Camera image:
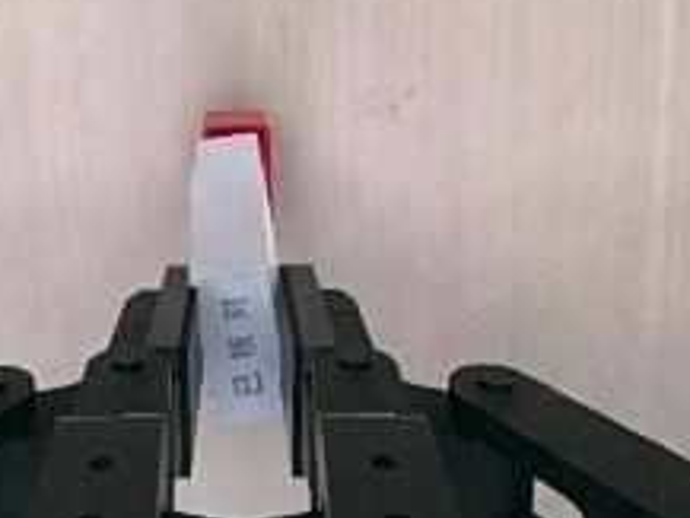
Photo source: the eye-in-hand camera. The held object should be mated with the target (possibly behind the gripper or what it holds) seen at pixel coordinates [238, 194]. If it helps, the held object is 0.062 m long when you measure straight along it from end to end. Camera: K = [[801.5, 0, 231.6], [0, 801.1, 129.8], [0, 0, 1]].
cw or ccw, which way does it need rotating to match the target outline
cw
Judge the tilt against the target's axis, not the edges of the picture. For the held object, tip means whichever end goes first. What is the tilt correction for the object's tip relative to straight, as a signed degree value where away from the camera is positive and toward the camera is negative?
+11°
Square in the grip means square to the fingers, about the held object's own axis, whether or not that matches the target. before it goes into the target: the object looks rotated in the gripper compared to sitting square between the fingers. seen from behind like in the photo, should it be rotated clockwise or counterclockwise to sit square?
clockwise
